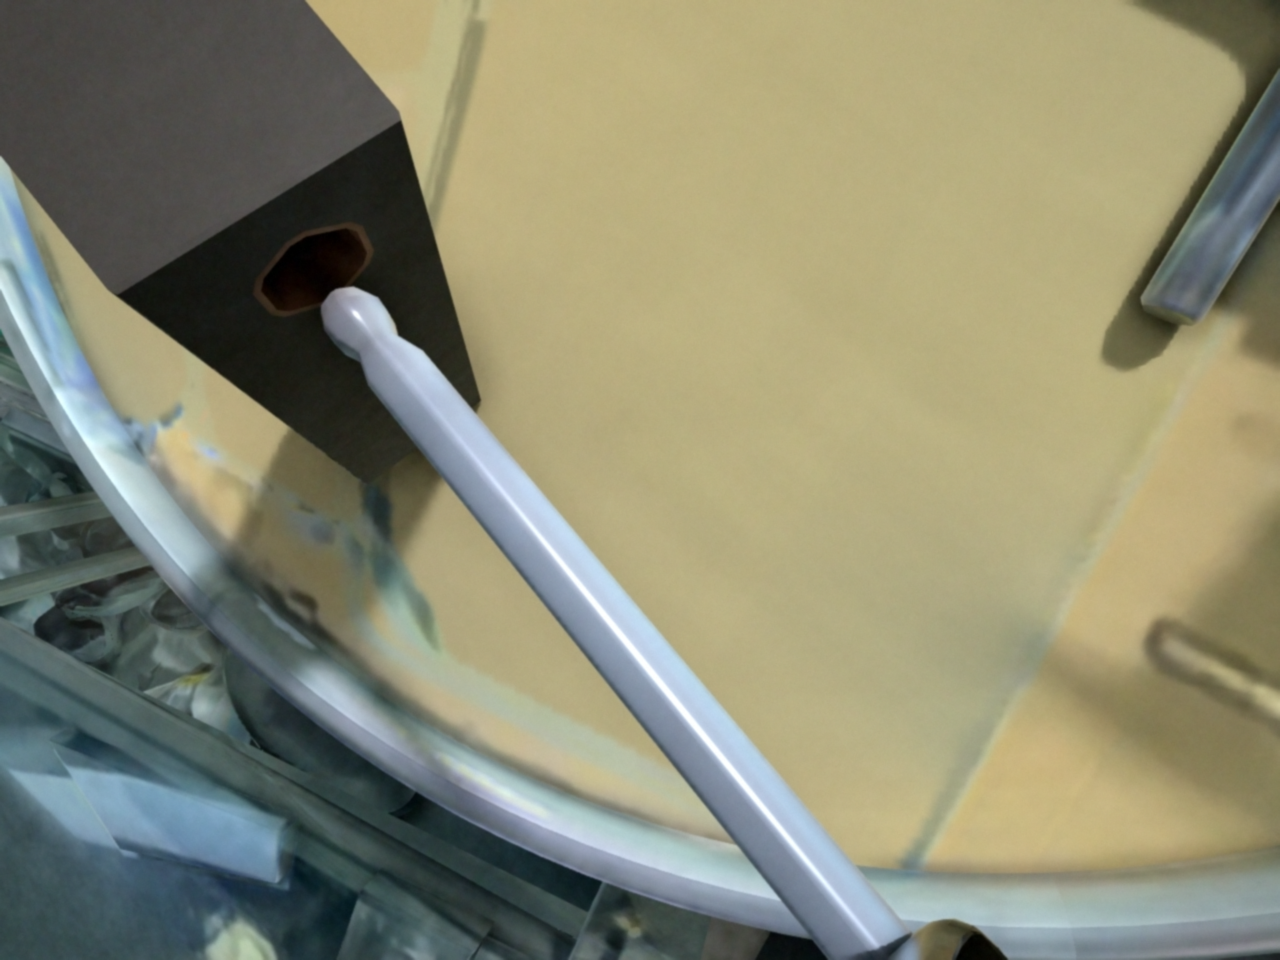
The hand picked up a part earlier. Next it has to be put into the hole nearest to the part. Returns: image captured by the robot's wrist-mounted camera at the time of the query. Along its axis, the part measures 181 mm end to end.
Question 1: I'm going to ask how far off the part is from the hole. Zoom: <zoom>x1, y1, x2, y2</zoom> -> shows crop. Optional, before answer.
<zoom>150, 150, 580, 580</zoom>
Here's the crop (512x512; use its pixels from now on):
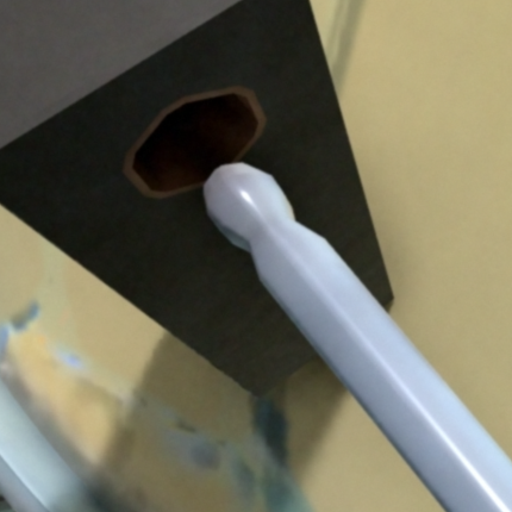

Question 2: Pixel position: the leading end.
(229, 183)

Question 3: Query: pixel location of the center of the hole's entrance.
(198, 144)

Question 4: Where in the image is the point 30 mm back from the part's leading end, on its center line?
(433, 430)

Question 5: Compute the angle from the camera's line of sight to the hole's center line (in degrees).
60.1°

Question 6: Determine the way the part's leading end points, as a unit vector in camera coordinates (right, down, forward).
[-0.65, -0.72, 0.24]

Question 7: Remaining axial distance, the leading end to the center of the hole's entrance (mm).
2.5 mm

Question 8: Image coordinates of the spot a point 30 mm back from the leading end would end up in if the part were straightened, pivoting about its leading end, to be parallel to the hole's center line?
(442, 442)

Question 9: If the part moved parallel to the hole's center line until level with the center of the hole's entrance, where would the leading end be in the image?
(212, 162)

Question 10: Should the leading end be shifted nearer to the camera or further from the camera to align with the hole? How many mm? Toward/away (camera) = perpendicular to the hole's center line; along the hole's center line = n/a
Nearer, 3.7 mm

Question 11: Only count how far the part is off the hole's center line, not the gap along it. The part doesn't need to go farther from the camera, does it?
No, it doesn't.

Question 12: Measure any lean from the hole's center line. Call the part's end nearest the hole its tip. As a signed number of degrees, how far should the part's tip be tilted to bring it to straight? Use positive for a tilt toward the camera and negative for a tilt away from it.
+10.7°
